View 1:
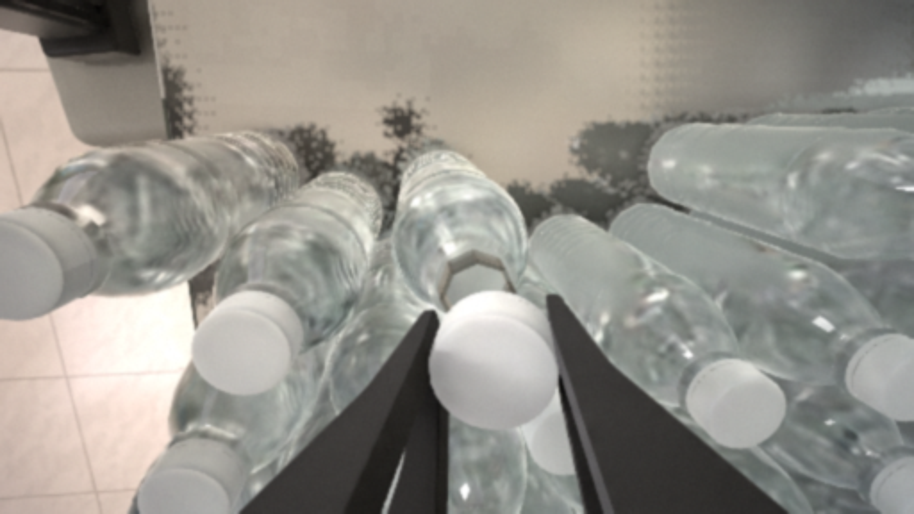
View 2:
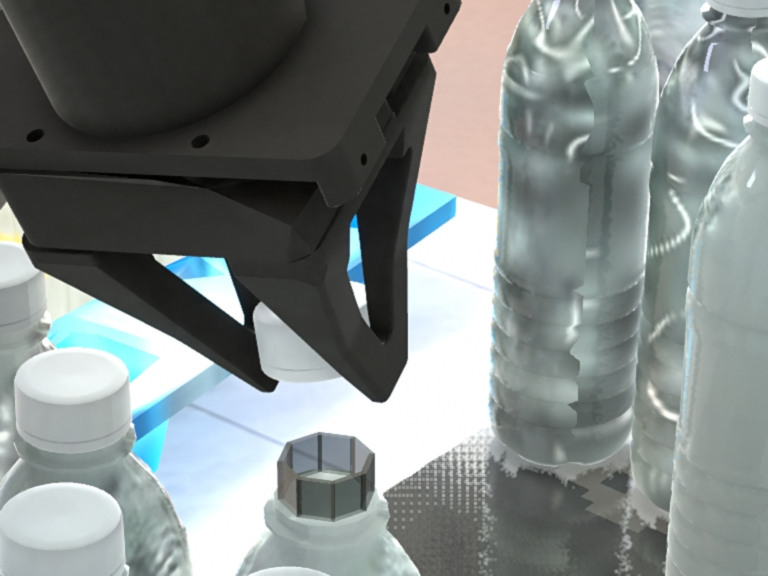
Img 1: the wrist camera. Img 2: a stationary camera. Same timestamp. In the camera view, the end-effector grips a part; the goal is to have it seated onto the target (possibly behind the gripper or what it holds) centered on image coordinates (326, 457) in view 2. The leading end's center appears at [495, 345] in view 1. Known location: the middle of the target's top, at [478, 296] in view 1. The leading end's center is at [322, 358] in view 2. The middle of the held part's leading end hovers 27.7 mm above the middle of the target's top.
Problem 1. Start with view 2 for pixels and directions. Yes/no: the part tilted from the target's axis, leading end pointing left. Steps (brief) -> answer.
Leading end at [322, 358]
10 mm back along its center line: [315, 318]
If it were straight, that would be at [322, 320]
The difference has a component of 7.2 px left
At about 4.39 px/mm, that's 7.2 / 4.39 = 1.6 mm
Its tail end leans asin(1.6 / 10) = 9° that way, so its leading end points right
So: No

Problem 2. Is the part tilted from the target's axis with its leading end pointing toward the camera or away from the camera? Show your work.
If it were straight, the part would be seen about 60° from end-on
It's seen about 69° from end-on
Its tail end leans 69 - 60 = 9° away from the camera, so its leading end points toward the camera
So: Toward

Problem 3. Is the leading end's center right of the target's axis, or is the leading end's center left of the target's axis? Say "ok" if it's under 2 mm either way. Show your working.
Leading end at [322, 358], target at [326, 457]
Gap along the axis ≈ 27.7 mm
Pushed straight on, it lands at [322, 460]
Its miss has a component of 3.5 px left
Scale that way ≈ 4.26 px/mm
Offset = 3.5 / 4.26 = 0.8 mm
So: ok

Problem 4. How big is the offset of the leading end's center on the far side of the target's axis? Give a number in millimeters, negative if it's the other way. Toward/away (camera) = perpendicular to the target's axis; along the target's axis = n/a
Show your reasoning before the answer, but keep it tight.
View 2: leading end at [322, 358], target at [326, 457]
View 1: leading end at [495, 345], target at [478, 296]
Let g be the gap along the axis, d the offset away from view 2's camera, and s the offset to the right in view 2
s ≈ -0.8 mm
In view 2 it looks 22.6 mm out along the axis: 0.84 g + 0.54 d = 22.6
In view 1 it looks 12.5 mm out along the axis: 0.4 g - 0.87 d - 0.3 s = 12.5
Solving: g = 27.8 mm, d = -1.3 mm
So: -1.3
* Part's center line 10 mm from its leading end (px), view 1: [493, 365]
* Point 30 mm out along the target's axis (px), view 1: [496, 343]
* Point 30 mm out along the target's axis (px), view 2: [326, 347]
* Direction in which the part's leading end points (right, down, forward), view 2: [0.16, 0.93, 0.34]
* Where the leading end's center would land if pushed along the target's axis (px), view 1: [479, 301]

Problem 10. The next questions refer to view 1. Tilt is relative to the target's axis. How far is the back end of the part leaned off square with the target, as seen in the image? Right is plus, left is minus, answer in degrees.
-12°

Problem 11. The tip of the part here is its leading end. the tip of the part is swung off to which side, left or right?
right
